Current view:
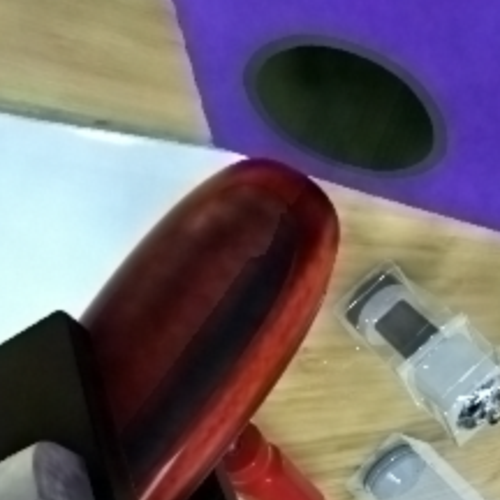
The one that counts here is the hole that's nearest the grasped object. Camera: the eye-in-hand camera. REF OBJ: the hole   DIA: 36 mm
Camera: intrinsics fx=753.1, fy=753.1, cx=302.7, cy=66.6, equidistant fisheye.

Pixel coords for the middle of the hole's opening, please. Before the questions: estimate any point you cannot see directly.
x=343, y=113
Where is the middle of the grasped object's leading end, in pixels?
x=298, y=184
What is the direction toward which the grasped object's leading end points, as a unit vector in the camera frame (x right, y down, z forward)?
[0.53, -0.67, 0.52]
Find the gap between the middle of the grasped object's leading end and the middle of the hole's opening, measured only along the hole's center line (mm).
14
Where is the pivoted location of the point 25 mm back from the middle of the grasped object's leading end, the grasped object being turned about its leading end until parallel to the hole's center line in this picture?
x=242, y=300
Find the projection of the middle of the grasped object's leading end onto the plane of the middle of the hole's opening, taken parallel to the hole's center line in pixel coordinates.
x=326, y=124
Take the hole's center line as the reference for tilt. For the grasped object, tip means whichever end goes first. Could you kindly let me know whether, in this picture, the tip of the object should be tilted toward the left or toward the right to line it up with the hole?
The tip should be tilted toward the left.
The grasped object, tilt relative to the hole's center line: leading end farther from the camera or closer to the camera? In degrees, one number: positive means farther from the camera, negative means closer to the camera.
-3
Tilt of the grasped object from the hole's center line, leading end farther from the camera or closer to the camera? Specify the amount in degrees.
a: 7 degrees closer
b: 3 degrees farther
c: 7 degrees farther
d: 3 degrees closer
d
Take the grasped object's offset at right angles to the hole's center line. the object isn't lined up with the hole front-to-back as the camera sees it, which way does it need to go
forward, toward the camera
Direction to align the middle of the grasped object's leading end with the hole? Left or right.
Right
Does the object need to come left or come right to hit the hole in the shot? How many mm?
Right, 2 mm
